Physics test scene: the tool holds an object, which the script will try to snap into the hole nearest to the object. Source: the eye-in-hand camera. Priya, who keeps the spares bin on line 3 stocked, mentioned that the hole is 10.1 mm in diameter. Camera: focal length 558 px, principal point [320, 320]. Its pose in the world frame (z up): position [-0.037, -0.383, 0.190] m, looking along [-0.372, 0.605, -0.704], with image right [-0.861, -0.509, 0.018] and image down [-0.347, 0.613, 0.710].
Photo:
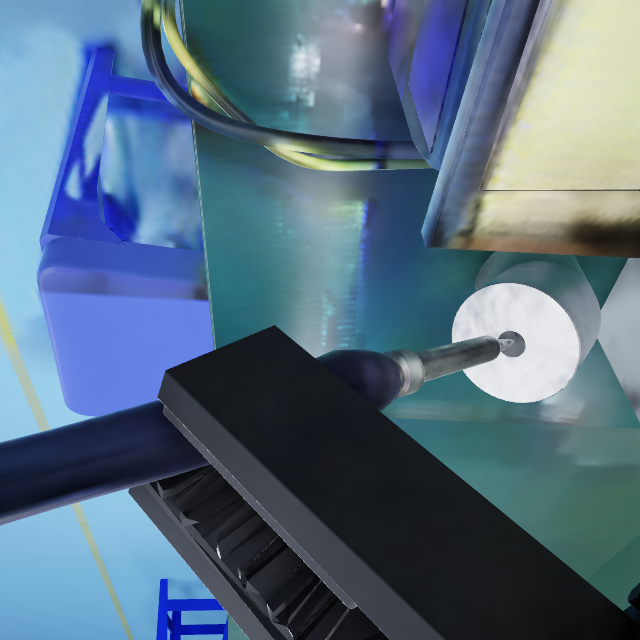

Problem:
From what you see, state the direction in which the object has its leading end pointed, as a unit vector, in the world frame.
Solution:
[-0.84, -0.03, -0.54]
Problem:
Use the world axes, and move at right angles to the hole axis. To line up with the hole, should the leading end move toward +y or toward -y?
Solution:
+y
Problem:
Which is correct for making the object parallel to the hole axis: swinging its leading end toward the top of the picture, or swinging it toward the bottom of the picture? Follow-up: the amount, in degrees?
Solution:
7 degrees up
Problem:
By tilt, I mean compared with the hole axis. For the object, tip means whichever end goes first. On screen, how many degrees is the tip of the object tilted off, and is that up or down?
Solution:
7°, down
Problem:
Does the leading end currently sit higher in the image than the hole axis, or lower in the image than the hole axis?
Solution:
Higher
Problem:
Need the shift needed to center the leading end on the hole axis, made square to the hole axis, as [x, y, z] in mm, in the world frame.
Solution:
[-0.4, 5.1, 0.4]
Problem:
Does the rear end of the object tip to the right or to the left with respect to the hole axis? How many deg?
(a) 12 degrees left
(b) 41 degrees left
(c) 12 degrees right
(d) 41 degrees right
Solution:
a
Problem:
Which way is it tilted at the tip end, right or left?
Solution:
right
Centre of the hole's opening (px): [511, 344]
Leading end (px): [513, 341]
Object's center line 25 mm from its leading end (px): [474, 352]
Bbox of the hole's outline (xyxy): [497, 330, 525, 357]
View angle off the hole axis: 26 degrees
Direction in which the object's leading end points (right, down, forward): [0.73, -0.11, 0.68]
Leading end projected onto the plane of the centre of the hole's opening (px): [520, 334]
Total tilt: 14 degrees
